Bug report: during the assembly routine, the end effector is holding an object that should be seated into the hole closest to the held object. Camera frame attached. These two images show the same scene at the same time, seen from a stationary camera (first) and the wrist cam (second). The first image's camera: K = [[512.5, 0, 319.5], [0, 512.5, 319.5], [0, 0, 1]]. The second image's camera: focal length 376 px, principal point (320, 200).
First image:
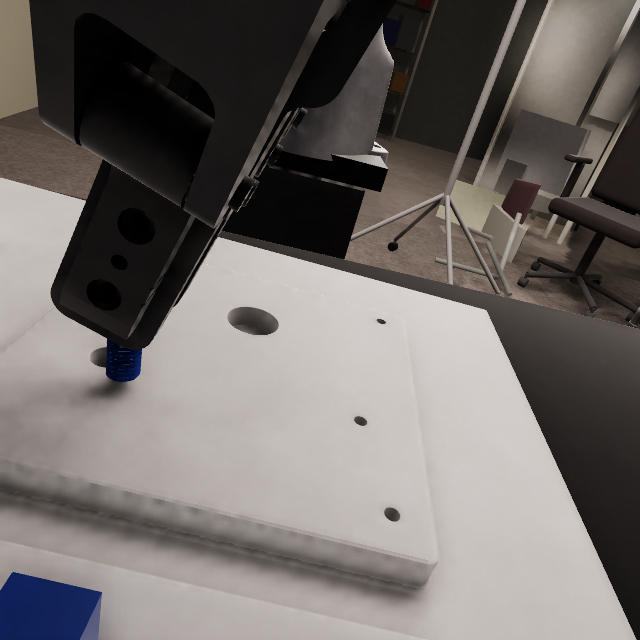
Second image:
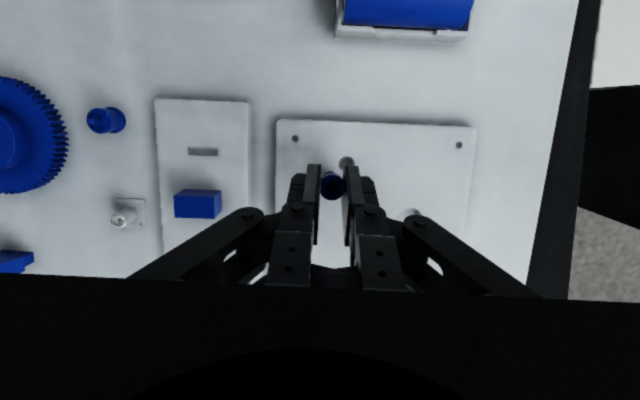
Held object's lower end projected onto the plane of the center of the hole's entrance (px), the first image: (122, 383)

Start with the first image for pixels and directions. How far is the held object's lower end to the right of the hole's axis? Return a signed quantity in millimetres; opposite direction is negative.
+4
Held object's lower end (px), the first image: (123, 373)
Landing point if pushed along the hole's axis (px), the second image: (330, 177)

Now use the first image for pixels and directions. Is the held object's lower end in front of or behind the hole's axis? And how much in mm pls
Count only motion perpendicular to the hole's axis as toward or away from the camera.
11 mm in front

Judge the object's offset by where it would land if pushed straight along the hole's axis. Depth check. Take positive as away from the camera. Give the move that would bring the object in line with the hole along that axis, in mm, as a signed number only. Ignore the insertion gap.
+11
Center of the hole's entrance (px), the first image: (108, 356)
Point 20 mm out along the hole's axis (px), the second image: (349, 170)
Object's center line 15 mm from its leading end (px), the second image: (331, 183)
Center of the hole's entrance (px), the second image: (346, 164)
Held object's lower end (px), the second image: (330, 178)
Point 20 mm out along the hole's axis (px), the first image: (112, 291)
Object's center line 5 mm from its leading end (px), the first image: (124, 356)
